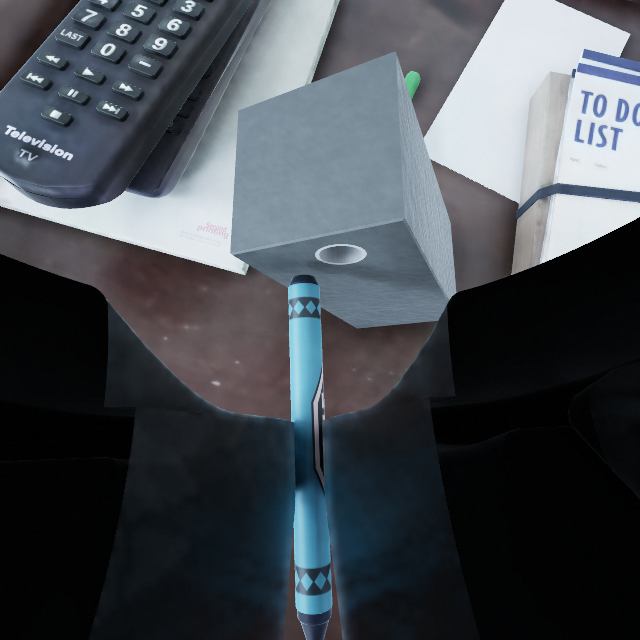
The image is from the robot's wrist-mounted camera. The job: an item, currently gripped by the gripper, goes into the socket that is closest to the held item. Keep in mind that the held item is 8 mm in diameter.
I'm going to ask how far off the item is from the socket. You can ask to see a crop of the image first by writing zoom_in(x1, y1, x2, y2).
zoom_in(210, 210, 430, 430)
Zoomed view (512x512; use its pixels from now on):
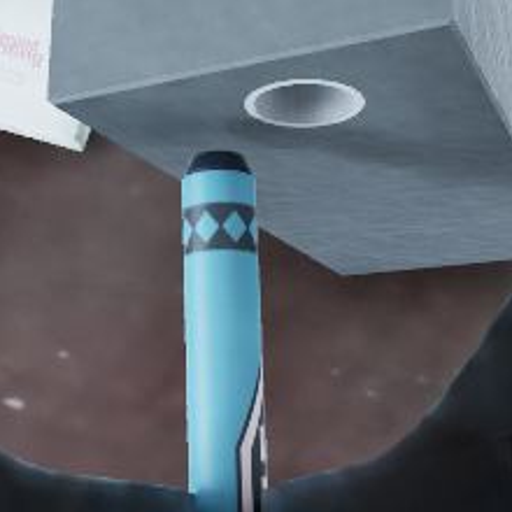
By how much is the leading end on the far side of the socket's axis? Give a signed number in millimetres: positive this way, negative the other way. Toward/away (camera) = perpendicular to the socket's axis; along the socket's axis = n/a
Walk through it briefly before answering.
Leading end at (217, 154), socket at (304, 104)
Gap along the axis ≈ 3.9 mm
Pushed straight in, it lands at (218, 121)
Its miss has a component of 16.5 px further from the camera
Scale that way ≈ 3.56 px/mm
Offset = 16.5 / 3.56 = 4.6 mm
Final answer: 4.6
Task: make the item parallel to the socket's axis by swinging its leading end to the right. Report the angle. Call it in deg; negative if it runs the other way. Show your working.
Leading end at (217, 154)
30 mm back along its center line: (226, 431)
If it were straight, that would be at (214, 431)
The difference has a component of 11.9 px to the right
At about 9.71 px/mm, that's 11.9 / 9.71 = 1.2 mm
Its tail end leans asin(1.2 / 30) = 2° that way, so its leading end points to the left
Final answer: 2
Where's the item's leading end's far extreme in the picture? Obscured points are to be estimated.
(219, 163)
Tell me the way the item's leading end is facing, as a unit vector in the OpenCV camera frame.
[-0.04, -0.98, 0.21]
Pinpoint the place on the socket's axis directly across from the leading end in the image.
(304, 139)
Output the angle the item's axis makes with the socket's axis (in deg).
3
